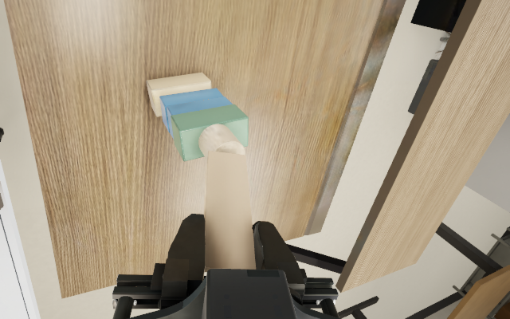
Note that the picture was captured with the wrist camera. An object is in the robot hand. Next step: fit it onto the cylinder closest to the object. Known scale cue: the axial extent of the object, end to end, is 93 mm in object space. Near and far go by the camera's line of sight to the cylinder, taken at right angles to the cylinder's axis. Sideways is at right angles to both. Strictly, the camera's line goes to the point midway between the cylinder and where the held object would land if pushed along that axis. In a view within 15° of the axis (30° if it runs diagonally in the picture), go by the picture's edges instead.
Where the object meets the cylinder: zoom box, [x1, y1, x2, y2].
[160, 120, 350, 310]
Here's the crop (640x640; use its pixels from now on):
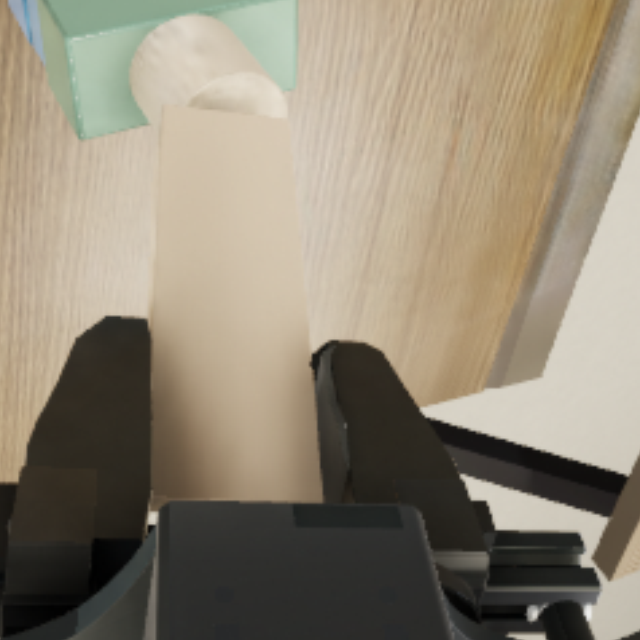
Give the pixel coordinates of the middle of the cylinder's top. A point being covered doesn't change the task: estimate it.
[232, 129]
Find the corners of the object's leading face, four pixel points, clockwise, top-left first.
[162, 103], [289, 117], [273, 184], [152, 172]
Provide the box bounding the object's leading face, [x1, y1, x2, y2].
[152, 103, 289, 184]
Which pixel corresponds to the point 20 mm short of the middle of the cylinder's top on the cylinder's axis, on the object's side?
[268, 176]
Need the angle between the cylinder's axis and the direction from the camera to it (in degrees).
40°
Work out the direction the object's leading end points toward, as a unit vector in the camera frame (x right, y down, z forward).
[-0.10, -0.57, 0.81]
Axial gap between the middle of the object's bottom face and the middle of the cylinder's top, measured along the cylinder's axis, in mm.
8.3 mm
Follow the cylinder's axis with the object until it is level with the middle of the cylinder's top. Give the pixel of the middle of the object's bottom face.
[205, 126]
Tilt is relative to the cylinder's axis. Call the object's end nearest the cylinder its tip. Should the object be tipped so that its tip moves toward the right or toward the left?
Its tip should move toward the left.
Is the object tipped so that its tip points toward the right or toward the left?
Its tip points toward the right.
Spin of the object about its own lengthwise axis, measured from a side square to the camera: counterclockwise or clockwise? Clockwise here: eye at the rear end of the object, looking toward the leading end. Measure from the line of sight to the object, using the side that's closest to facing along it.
Clockwise
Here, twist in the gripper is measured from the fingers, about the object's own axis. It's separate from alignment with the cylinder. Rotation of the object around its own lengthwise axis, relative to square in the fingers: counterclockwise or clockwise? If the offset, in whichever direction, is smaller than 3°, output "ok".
ok
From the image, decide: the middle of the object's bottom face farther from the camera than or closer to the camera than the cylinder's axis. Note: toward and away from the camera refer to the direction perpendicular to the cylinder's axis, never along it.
Closer
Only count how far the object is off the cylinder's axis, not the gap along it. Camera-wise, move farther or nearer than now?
Farther
